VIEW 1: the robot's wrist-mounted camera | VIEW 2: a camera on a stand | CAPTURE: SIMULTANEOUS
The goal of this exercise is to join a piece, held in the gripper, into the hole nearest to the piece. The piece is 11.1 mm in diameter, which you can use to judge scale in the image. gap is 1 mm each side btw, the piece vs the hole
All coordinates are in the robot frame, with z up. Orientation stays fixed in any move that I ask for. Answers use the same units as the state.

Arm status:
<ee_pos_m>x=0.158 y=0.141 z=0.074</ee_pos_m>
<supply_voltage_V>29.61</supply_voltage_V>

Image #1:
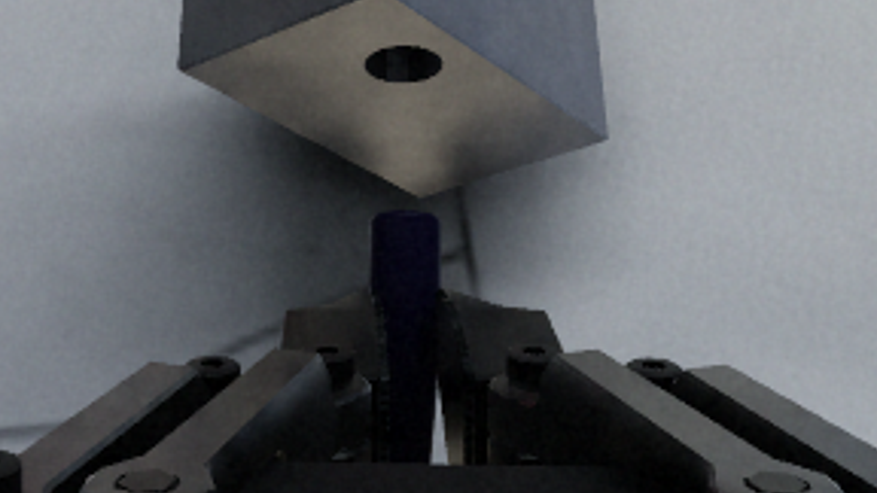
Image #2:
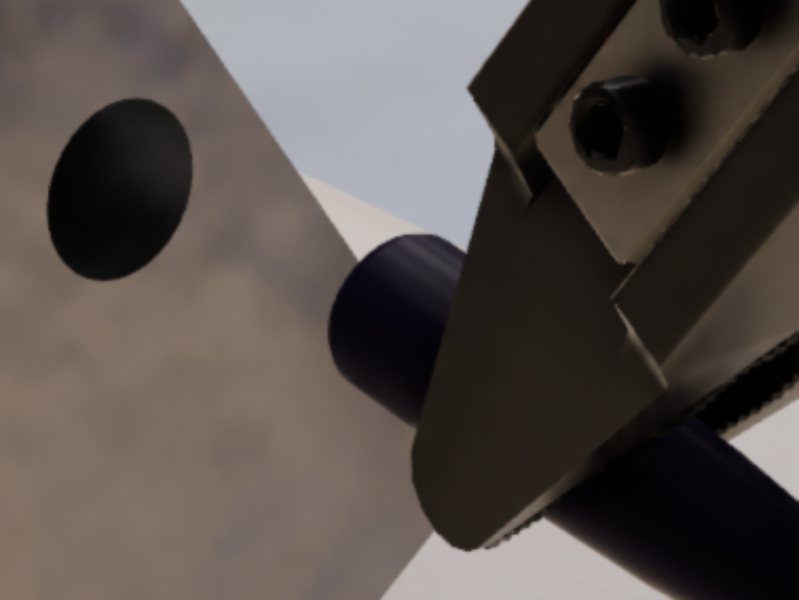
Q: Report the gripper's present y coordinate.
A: 0.141 m

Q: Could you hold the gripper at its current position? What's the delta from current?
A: x=0.000 y=0.000 z=0.000

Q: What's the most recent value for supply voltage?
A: 29.61 V
